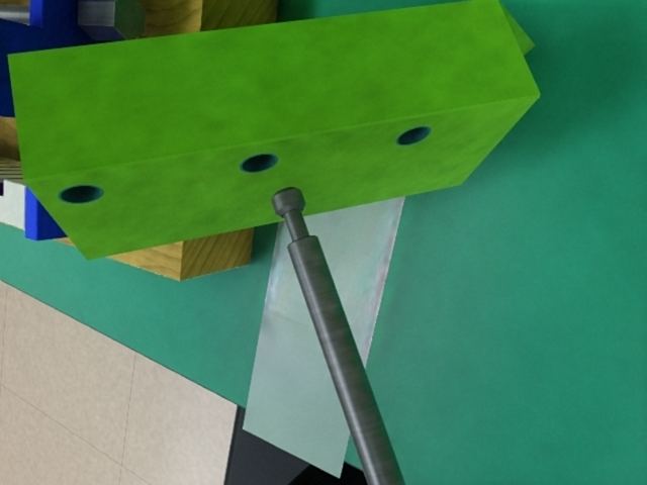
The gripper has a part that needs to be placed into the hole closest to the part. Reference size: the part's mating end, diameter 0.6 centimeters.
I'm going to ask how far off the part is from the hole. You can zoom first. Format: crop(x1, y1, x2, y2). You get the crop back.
crop(110, 110, 370, 370)
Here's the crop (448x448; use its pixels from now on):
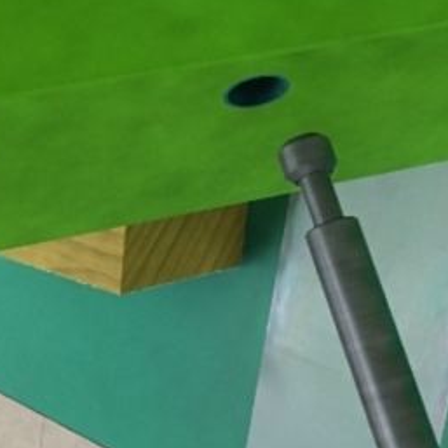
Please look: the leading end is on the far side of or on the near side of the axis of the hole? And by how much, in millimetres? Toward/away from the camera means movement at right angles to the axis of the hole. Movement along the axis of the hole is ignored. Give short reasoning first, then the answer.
Leading end at x=301, y=141, hole at x=256, y=91
Gap along the axis ≈ 7.1 mm
Pushed straight in, it lands at x=285, y=83
Its miss has a component of 1.3 px to the near side
Scale that way ≈ 4.09 px/mm
Offset = 1.3 / 4.09 = 0.3 mm
Answer: 0.3 mm to the near side
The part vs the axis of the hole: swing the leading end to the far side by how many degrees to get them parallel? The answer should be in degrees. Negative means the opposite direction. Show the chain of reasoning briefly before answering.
Leading end at x=301, y=141
20 mm back along its center line: x=362, y=315
If it were straight, that would be at x=349, y=316
The difference has a component of 3.5 px to the far side
At about 2.01 px/mm, that's 3.5 / 2.01 = 1.7 mm
Its rear end leans asin(1.7 / 20) = 5° that way, so its leading end points to the near side
Answer: 5
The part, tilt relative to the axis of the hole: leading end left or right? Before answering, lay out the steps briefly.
Leading end at x=301, y=141
20 mm back along its center line: x=362, y=315
If it were straight, that would be at x=349, y=316
The difference has a component of 12.4 px right
At about 9.74 px/mm, that's 12.4 / 9.74 = 1.3 mm
Its rear end leans asin(1.3 / 20) = 4° that way, so its leading end points left
Answer: Left
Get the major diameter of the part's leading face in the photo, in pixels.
56
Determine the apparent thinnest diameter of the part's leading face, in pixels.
17
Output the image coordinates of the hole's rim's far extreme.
x=260, y=104
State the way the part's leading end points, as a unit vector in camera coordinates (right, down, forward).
[-0.33, -0.92, 0.20]
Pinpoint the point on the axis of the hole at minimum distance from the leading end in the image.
x=272, y=150
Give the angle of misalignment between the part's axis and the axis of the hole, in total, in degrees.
6
